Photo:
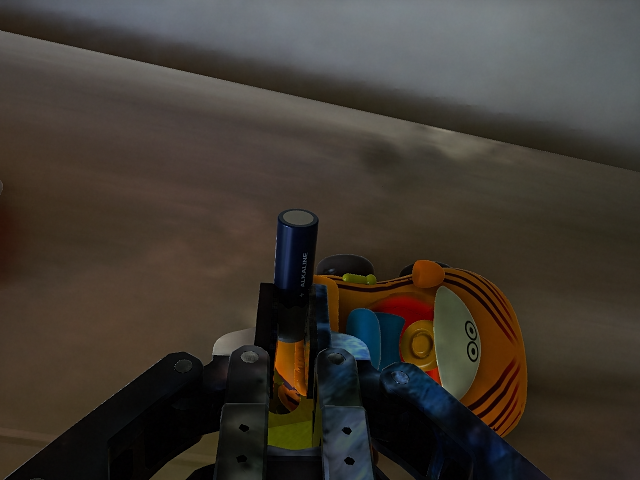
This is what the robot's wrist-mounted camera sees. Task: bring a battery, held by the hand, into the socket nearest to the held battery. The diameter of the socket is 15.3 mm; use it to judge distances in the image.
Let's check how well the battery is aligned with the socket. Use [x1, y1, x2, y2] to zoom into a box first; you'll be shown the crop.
[160, 200, 420, 460]
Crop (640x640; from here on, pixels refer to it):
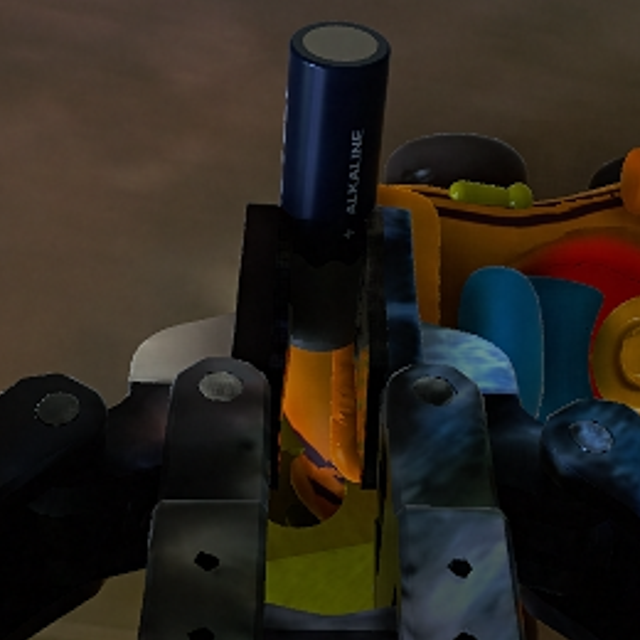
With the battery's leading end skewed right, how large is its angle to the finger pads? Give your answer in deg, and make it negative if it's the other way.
0
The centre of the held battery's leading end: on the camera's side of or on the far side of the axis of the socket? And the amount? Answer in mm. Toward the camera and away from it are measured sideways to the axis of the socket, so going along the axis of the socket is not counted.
10.3 mm to the far side
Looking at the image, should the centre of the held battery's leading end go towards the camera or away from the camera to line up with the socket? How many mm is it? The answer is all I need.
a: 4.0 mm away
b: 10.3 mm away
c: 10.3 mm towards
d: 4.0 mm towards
c
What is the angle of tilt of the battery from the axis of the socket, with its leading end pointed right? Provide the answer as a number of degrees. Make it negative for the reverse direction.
-1
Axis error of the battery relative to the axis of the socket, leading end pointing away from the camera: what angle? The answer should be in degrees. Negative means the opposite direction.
-8
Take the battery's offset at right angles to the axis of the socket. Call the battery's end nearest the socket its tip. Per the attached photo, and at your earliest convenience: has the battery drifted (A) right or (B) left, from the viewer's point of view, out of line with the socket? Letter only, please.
A
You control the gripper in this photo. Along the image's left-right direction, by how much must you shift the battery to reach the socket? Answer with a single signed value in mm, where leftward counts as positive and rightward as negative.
+2.0 mm
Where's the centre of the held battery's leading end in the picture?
(318, 329)
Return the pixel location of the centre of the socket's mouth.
(298, 487)
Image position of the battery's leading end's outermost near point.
(317, 359)
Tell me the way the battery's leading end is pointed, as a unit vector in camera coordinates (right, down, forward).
[-0.09, 0.86, 0.50]
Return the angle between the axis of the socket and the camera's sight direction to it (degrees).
37
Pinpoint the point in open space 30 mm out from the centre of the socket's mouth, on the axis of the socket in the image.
(303, 361)
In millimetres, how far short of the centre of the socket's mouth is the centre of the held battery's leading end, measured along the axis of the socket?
25.8 mm
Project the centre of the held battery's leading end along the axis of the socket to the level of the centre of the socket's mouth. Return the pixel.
(312, 436)
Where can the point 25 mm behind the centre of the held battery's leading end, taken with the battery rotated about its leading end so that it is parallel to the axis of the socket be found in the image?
(324, 210)
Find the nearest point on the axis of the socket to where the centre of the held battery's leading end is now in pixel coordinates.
(302, 380)
